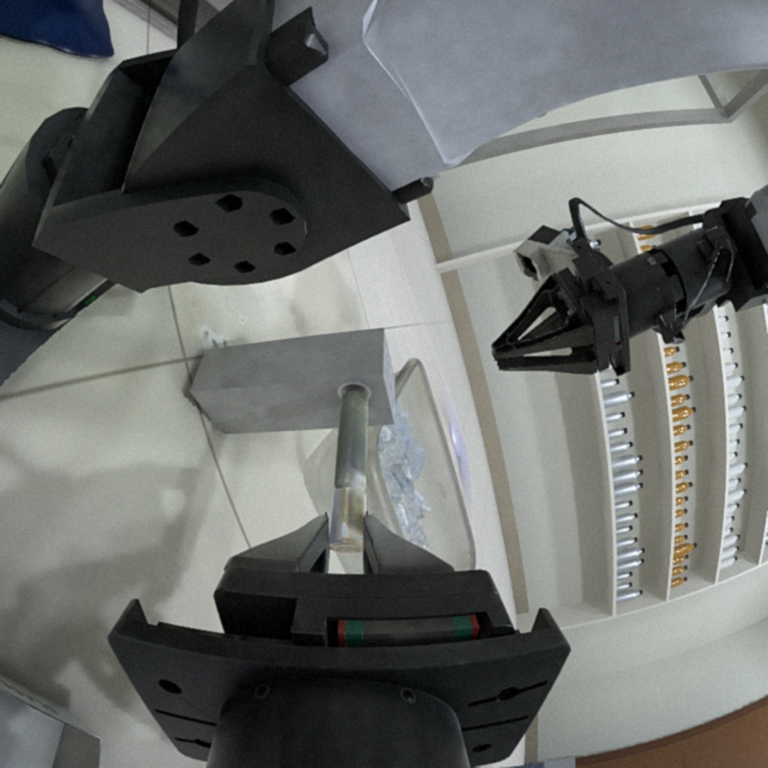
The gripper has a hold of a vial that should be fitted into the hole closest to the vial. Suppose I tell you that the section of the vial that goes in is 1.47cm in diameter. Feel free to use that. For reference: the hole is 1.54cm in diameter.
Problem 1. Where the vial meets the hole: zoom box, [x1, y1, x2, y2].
[300, 360, 430, 490]
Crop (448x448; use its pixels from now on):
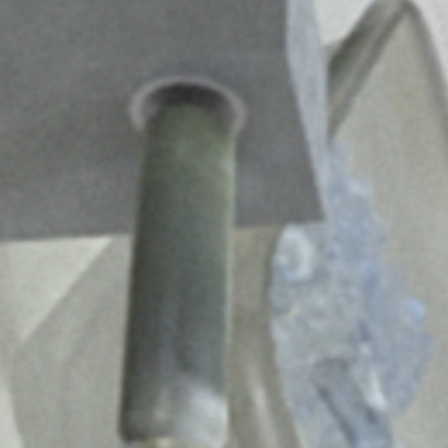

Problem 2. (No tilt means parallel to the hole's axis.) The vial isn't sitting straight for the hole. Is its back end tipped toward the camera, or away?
Toward

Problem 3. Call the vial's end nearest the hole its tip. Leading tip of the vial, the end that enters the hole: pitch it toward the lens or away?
Toward the lens

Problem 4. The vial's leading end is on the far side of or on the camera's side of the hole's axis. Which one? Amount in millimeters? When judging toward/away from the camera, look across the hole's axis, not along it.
2 mm to the camera's side

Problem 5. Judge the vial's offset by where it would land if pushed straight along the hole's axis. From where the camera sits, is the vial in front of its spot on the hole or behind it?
in front
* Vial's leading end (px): (188, 131)
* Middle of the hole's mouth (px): (187, 113)
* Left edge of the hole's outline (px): (139, 109)
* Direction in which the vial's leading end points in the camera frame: [0.00, -0.75, 0.66]
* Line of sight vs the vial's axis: 51 degrees
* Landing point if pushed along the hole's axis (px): (189, 105)
